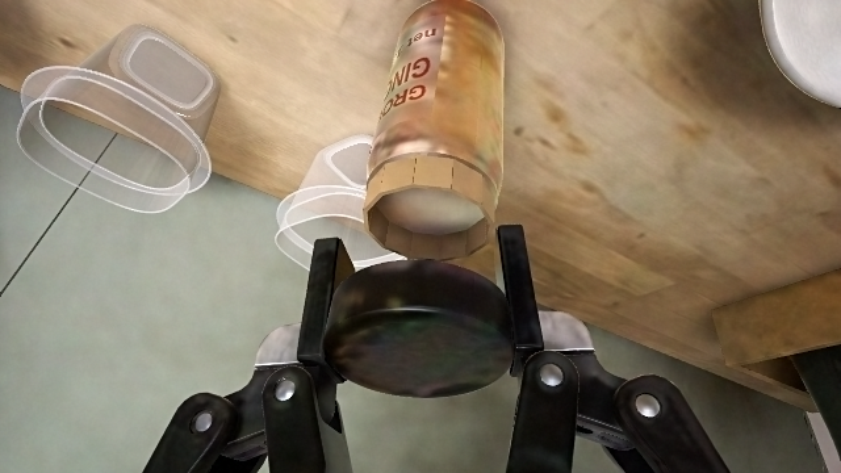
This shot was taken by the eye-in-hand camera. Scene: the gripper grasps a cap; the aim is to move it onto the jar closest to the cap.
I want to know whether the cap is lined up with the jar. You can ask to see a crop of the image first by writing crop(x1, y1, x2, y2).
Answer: crop(290, 110, 610, 430)
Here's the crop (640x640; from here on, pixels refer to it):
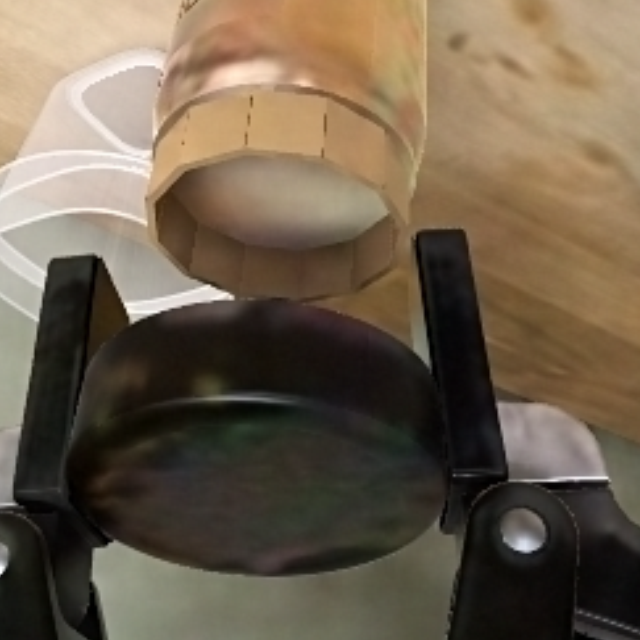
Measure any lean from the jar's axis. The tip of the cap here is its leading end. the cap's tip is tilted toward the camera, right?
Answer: no
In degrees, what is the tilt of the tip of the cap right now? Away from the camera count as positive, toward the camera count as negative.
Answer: +7°
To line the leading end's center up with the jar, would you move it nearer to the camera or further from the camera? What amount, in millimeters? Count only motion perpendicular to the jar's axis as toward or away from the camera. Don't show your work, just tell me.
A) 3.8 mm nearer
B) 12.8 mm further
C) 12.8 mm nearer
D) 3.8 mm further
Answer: D
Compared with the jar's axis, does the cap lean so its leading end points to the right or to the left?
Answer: left
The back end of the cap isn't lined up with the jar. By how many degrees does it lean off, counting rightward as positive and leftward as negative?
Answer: +3°
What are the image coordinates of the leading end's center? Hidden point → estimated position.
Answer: [261, 403]
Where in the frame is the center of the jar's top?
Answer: [275, 234]
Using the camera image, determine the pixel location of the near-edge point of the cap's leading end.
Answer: [271, 295]
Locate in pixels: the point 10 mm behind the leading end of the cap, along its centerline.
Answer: [258, 470]
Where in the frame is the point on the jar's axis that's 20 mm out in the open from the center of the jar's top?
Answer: [263, 345]
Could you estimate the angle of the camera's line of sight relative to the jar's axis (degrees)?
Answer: 55
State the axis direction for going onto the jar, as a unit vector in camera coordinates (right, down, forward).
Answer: [0.10, -0.83, 0.55]
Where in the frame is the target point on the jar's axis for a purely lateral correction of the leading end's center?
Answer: [256, 414]
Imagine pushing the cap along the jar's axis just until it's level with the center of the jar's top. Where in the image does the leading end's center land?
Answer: [280, 220]
